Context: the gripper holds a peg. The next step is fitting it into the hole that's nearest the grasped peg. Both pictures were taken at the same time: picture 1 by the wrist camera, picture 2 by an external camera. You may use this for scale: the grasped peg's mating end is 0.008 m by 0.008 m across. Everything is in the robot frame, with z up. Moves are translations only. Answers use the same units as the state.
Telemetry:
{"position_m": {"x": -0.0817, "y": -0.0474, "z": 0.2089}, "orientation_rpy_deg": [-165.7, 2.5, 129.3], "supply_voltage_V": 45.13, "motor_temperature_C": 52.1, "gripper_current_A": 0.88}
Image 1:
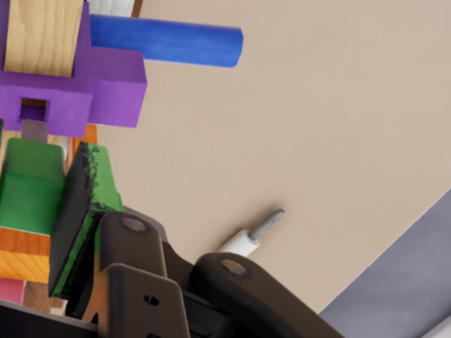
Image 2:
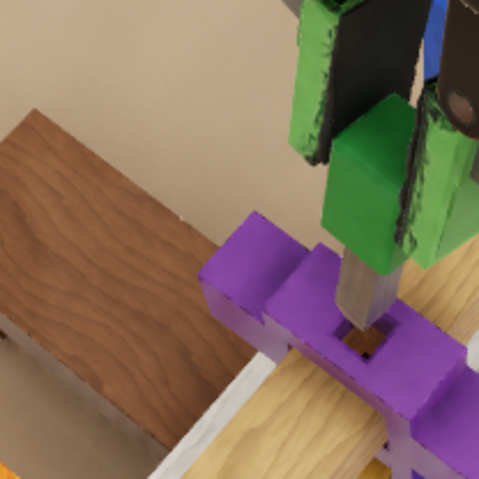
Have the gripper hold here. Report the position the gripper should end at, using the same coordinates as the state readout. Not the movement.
{"x": -0.0817, "y": -0.0474, "z": 0.2089}
